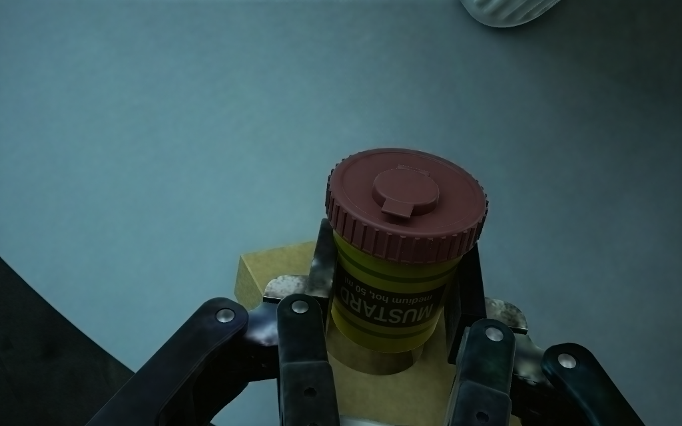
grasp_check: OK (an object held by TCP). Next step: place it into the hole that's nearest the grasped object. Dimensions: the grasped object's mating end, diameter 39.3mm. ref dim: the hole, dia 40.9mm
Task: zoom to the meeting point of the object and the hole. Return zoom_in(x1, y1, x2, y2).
zoom_in(280, 96, 610, 426)
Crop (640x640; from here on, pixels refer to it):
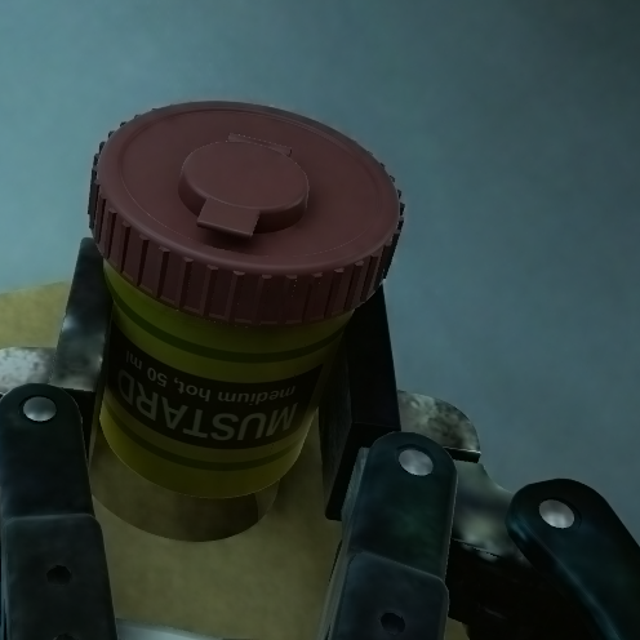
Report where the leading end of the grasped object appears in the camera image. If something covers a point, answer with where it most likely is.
[200, 421]
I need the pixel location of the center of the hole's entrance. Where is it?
[174, 448]
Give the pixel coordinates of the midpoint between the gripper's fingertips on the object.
[221, 295]
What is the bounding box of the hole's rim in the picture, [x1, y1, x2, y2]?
[67, 367, 279, 541]
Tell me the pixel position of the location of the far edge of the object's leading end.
[225, 356]
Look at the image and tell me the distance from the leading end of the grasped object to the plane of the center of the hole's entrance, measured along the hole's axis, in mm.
6.9 mm
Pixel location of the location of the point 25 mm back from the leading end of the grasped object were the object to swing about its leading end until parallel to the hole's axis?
[239, 324]
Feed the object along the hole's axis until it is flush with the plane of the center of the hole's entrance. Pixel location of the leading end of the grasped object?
[190, 445]
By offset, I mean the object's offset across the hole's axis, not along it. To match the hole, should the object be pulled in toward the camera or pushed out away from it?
Pulled in
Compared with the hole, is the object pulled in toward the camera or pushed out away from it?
Pushed out
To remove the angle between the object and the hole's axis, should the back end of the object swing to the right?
yes
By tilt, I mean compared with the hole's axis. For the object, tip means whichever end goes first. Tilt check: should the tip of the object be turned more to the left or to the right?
left
